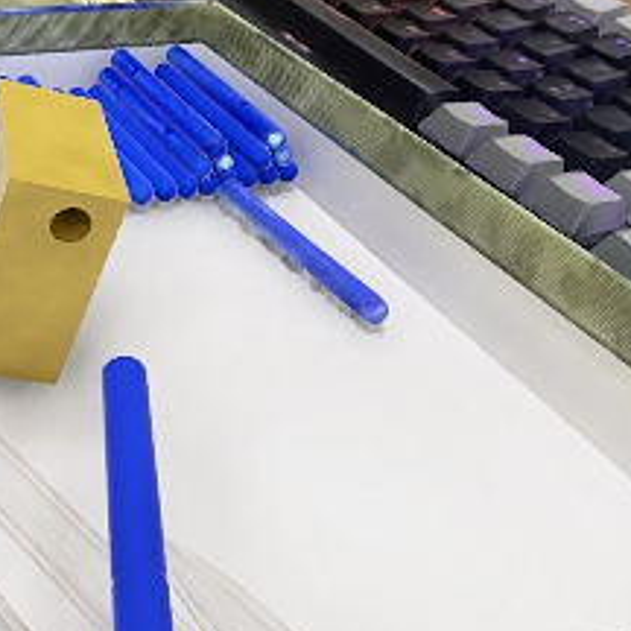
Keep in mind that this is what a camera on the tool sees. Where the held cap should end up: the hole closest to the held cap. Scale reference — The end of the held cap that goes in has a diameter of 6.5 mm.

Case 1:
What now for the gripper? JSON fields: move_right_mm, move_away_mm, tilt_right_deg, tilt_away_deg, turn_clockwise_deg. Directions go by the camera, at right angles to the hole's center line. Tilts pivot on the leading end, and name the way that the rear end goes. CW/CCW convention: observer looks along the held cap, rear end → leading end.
{"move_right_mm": -3.0, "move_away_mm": -2.3, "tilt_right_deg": 7, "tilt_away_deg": 1, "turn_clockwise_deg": 0}

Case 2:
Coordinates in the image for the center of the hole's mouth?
(70, 225)

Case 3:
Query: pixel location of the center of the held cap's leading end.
(123, 371)

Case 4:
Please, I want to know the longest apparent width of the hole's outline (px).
43 px

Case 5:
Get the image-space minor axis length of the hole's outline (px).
35 px

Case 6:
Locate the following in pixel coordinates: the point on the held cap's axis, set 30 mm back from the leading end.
(137, 553)

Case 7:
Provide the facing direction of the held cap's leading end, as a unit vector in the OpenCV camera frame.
[-0.05, -0.51, 0.86]

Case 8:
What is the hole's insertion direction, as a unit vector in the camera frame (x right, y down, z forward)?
[-0.17, -0.51, 0.84]

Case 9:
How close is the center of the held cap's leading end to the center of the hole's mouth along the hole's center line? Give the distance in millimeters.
34.6 mm

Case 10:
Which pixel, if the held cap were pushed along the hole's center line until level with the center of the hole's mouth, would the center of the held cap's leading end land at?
(90, 232)

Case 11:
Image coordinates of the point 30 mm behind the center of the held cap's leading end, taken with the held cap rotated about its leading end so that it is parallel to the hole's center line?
(167, 550)
